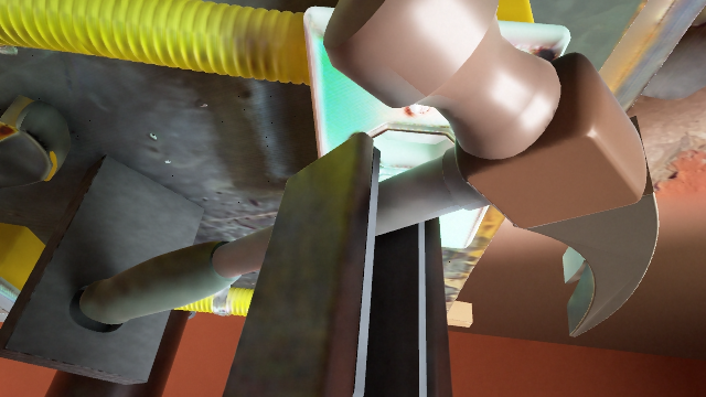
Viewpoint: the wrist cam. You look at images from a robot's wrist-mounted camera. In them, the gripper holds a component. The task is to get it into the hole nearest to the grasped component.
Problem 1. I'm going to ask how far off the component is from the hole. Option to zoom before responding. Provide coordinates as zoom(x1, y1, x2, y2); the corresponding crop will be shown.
zoom(0, 177, 220, 397)
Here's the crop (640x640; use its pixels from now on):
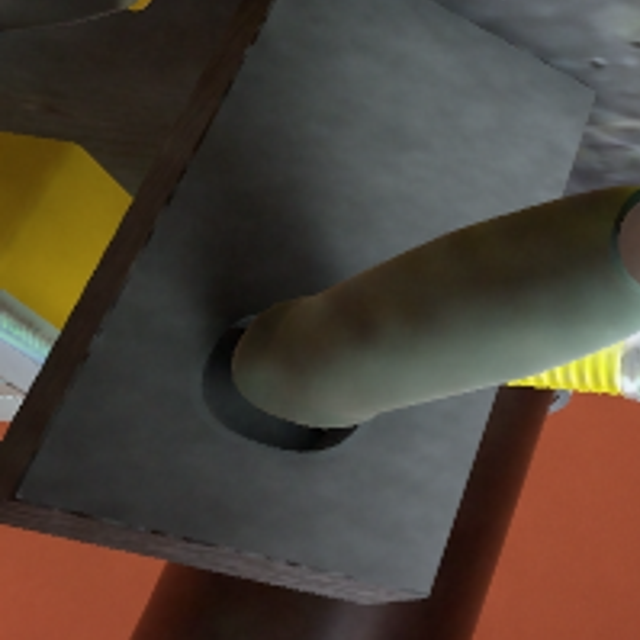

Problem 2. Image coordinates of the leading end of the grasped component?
[311, 366]

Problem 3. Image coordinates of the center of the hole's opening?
[292, 381]

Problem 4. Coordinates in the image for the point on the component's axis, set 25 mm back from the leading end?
[360, 349]

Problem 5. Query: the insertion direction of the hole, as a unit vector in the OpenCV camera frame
[-0.77, 0.30, 0.57]

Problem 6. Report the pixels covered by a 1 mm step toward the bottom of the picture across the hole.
5.6

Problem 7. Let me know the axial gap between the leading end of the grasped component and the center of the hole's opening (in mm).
8.9 mm

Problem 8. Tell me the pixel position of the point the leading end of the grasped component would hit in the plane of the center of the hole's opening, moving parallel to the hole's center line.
[289, 373]

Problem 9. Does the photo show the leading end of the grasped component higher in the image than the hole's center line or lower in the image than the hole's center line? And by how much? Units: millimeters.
Higher, 1.5 mm

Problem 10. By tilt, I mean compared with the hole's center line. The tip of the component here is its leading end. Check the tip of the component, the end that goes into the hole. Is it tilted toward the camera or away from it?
Away from it
